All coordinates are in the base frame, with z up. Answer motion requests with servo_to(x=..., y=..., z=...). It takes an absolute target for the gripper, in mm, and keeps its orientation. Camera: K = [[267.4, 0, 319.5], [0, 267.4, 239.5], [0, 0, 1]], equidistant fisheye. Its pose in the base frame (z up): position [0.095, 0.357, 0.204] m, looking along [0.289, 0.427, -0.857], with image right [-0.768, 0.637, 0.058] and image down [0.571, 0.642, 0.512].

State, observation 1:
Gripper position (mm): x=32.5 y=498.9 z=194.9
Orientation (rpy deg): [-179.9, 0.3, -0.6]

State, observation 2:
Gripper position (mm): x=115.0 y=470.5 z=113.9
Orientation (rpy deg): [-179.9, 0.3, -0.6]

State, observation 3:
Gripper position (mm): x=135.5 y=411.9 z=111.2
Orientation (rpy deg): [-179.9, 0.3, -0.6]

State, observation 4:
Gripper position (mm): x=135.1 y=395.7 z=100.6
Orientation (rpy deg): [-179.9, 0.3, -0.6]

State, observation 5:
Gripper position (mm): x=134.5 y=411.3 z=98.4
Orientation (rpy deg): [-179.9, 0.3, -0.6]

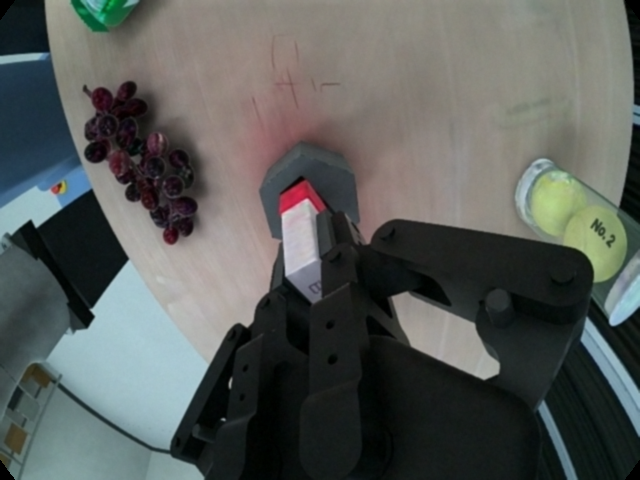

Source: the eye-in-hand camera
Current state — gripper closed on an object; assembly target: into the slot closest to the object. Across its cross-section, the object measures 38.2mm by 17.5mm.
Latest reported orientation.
[-179.9, 0.3, -0.6]
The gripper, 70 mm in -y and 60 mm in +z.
servo_to(x=134.5, y=341.3, z=158.4)
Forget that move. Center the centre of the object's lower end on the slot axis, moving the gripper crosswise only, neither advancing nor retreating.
servo_to(x=136.3, y=413.7, z=98.4)
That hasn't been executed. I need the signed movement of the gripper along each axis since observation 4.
x=-0.6 y=15.6 z=-2.2
